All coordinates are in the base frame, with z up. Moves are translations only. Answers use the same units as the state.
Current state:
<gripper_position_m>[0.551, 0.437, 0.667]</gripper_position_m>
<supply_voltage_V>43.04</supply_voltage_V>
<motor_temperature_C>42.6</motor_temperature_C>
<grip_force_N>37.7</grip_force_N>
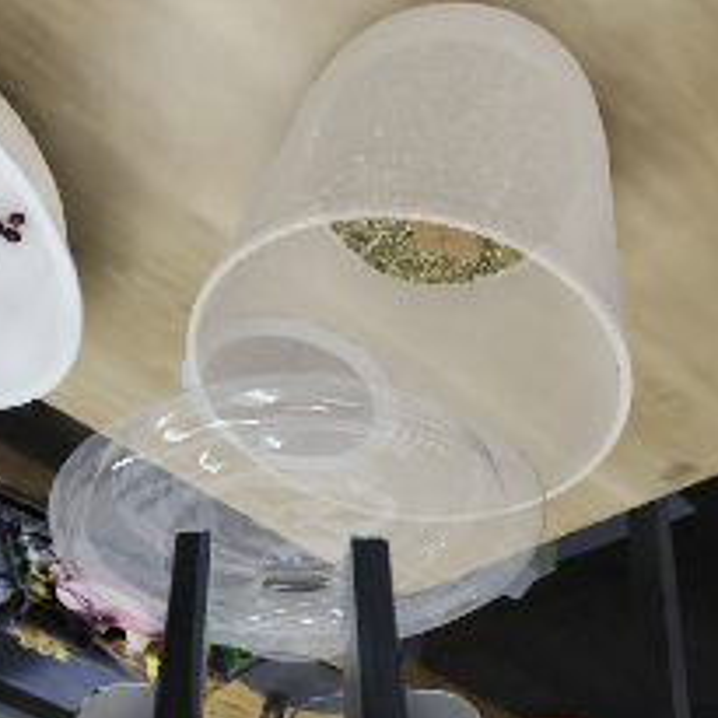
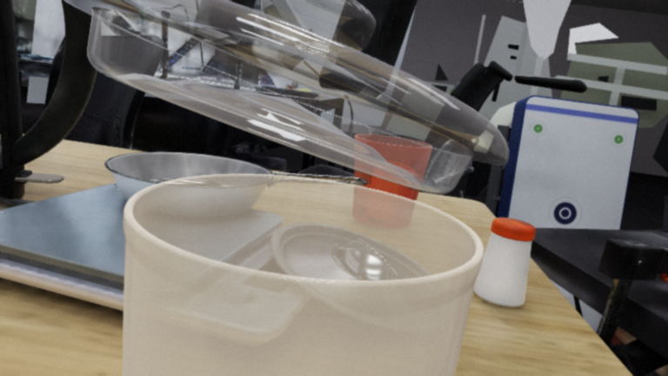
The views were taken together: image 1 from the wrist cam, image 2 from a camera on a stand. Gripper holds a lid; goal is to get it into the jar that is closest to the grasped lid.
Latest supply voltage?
43.04 V
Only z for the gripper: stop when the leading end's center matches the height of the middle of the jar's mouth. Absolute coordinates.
[0.551, 0.437, 0.646]
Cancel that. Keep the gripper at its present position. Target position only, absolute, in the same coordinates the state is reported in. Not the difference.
[0.551, 0.437, 0.667]
